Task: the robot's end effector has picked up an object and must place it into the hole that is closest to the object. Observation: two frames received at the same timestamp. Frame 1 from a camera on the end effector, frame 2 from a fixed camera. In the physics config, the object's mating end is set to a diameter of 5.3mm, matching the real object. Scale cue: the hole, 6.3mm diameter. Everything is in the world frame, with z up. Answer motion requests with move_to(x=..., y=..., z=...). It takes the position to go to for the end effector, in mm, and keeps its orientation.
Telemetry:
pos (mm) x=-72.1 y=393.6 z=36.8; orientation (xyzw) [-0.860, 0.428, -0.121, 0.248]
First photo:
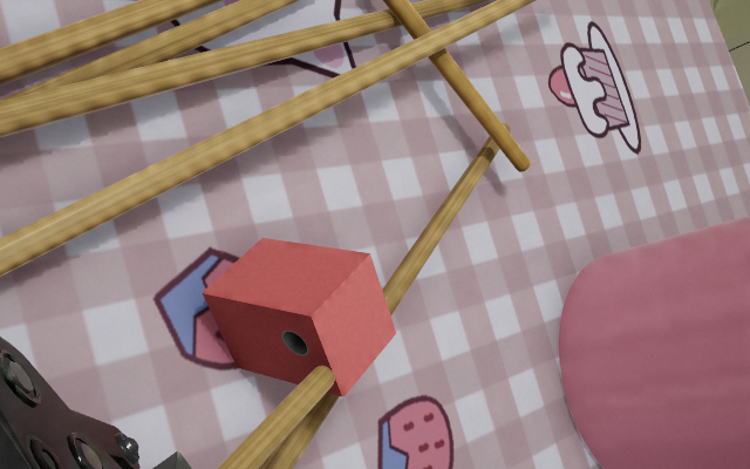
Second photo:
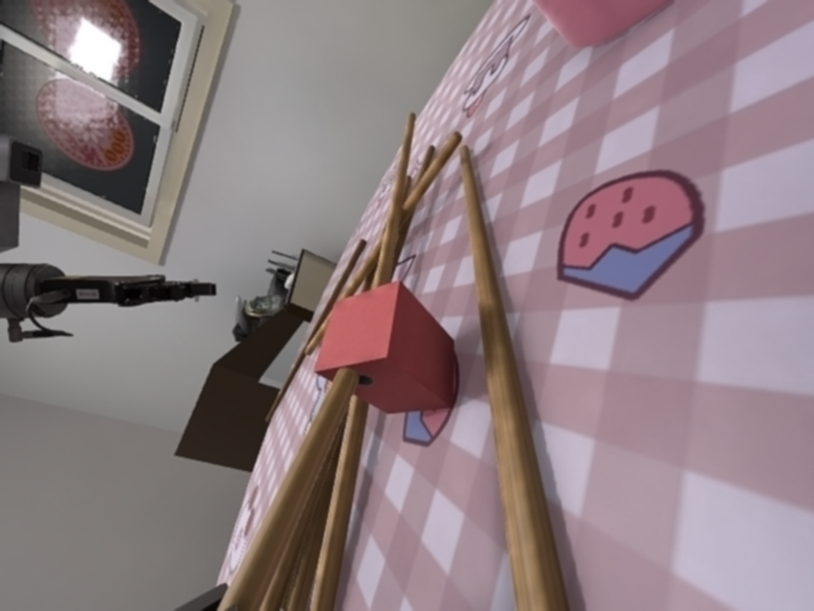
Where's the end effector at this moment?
x=-72.1 y=393.6 z=36.8

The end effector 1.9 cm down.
move_to(x=-72.1, y=393.6, z=17.8)
